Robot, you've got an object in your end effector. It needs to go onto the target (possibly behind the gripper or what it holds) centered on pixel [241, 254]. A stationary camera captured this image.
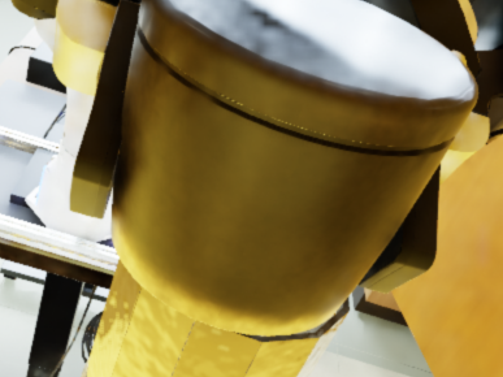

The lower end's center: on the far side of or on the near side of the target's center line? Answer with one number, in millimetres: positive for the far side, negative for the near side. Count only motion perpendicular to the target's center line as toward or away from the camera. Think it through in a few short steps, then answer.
Lower end at (228,250), target at (241,254)
Gap along the axis ≈ 0.6 mm
Pushed straight on, it lands at (228,252)
Its miss has a component of 4.0 px to the near side
Scale that way ≈ 2.7 px/mm
Offset = 4.0 / 2.7 = 1.5 mm
Final answer: -1.5
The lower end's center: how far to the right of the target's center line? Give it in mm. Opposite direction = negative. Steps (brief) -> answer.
Lower end at (228,250), target at (241,254)
Gap along the axis ≈ 0.6 mm
Pushed straight on, it lands at (228,252)
Its miss has a component of 13.5 px left
Scale that way ≈ 4.71 px/mm
Offset = 13.5 / 4.71 = 2.9 mm
Final answer: -2.9
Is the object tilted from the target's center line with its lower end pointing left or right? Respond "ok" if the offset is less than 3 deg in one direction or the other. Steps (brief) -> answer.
Lower end at (228,250)
50 mm back along its center line: (317,23)
If it were straight, that would be at (323,25)
The difference has a component of 6.8 px left
At about 5.96 px/mm, that's 6.8 / 5.96 = 1.1 mm
Its rear end leans asin(1.1 / 50) = 1° that way, so its lower end points right
Final answer: ok
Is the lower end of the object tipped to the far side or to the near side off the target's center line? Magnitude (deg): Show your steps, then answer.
Lower end at (228,250)
50 mm back along its center line: (317,23)
If it were straight, that would be at (323,25)
The difference has a component of 0.2 px to the far side
At about 1.66 px/mm, that's 0.2 / 1.66 = 0.1 mm
Its rear end leans asin(0.1 / 50) = 0° that way
Final answer: 0 deg
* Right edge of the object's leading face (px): (342,296)
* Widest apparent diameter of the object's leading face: 244 px
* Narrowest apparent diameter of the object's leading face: 141 px
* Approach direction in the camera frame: [-0.29, 0.76, 0.58]
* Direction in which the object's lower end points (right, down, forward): [-0.27, 0.77, 0.58]
